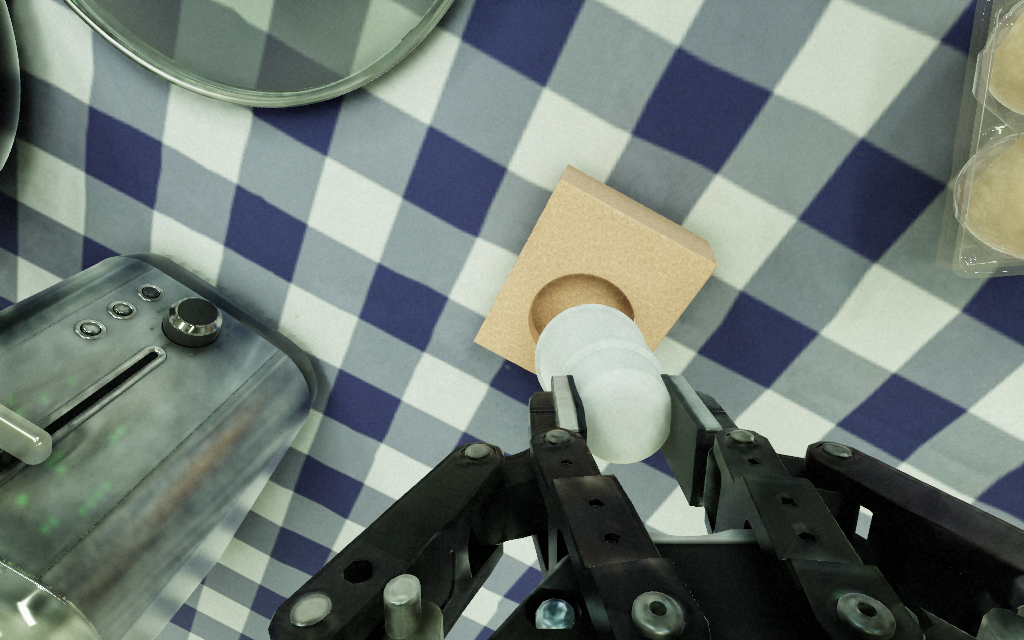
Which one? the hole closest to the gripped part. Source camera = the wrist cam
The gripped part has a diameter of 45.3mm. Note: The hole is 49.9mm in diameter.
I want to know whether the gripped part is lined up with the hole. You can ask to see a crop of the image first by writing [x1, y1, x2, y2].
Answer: [410, 150, 870, 610]
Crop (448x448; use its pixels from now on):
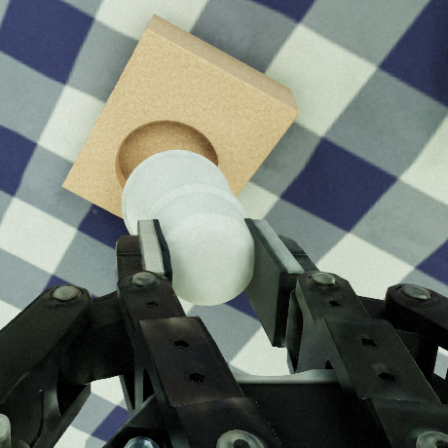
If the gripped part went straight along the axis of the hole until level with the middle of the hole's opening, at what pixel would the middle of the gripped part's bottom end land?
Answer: [180, 164]
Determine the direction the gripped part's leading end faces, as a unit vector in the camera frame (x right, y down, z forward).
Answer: [0.00, -0.17, 0.99]
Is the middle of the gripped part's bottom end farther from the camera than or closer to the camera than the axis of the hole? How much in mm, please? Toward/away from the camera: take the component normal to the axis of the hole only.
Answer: closer, 3 mm
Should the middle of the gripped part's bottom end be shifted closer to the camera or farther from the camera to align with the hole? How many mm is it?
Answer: farther, 3 mm
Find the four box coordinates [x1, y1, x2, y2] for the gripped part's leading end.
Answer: [121, 149, 230, 255]
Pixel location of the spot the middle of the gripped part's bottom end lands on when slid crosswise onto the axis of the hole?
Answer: [159, 207]
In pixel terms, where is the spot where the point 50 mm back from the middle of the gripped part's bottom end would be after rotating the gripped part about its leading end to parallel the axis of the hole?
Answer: [166, 278]
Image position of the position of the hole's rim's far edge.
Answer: [160, 212]
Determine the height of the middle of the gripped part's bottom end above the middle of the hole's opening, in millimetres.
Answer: 37 mm
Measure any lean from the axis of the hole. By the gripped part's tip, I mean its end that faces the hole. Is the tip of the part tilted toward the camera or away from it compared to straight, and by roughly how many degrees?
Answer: Away from the camera, 17°
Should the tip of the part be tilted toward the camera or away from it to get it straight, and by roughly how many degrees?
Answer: Toward the camera, 17°
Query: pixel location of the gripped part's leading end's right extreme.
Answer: [229, 209]
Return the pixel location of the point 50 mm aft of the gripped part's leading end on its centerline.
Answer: [197, 240]
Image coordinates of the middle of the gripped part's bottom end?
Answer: [175, 203]
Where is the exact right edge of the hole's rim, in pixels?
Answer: [218, 175]
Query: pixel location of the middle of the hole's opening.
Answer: [166, 168]
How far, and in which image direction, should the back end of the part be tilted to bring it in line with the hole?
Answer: 9° to the left
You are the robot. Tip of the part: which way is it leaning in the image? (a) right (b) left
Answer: b
